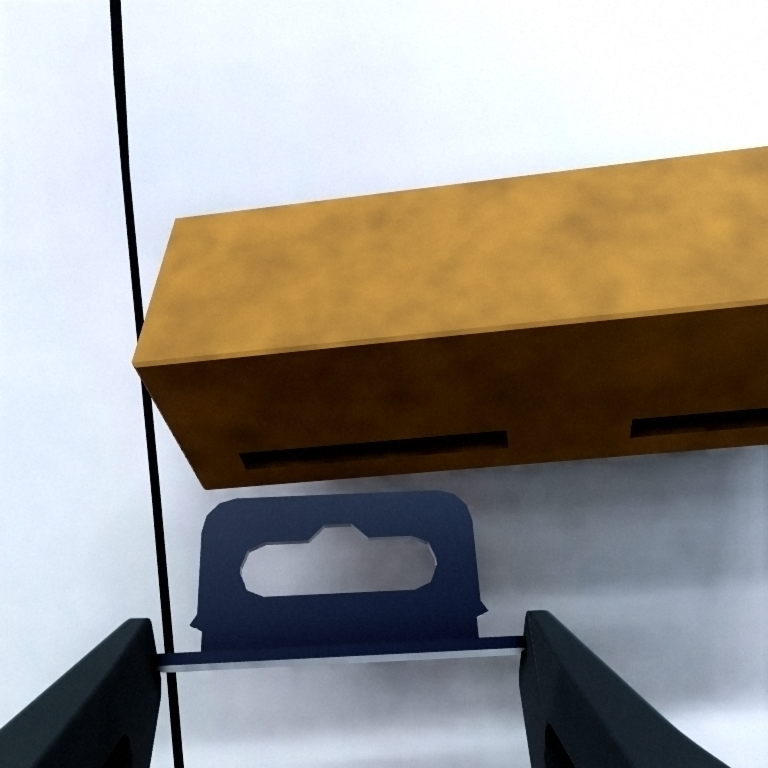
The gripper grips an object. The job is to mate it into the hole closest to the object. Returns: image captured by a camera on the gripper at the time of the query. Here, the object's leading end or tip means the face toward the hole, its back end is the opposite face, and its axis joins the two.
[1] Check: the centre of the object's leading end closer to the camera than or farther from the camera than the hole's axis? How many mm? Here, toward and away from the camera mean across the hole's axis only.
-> Closer, 0.1 mm

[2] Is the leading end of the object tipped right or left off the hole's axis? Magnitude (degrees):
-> Left, 4°

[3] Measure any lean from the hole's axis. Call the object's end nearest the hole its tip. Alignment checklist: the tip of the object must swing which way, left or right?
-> right

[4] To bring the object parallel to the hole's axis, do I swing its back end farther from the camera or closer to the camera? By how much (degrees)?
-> Closer, 16°

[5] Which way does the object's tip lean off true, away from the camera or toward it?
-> Toward

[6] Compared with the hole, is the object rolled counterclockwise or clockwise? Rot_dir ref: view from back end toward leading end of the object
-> Clockwise

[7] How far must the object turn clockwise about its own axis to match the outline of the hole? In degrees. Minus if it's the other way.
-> -9

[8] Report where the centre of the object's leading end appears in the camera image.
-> (337, 495)

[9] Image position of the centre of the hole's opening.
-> (372, 450)

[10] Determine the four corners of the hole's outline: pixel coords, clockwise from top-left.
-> (238, 453), (507, 430), (508, 447), (246, 469)

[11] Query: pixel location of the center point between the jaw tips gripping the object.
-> (340, 647)

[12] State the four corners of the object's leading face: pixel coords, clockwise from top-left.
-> (214, 499), (458, 489), (457, 492), (216, 502)

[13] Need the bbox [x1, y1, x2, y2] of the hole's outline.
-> [238, 430, 508, 469]

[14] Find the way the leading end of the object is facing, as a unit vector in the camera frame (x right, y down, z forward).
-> [-0.05, -0.90, 0.43]

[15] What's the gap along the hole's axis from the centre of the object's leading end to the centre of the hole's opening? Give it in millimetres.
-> 9.0 mm

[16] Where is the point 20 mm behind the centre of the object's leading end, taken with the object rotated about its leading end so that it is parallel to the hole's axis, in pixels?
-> (330, 618)

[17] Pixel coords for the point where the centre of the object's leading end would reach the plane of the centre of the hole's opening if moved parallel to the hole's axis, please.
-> (339, 449)

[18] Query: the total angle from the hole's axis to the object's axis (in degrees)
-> 16°
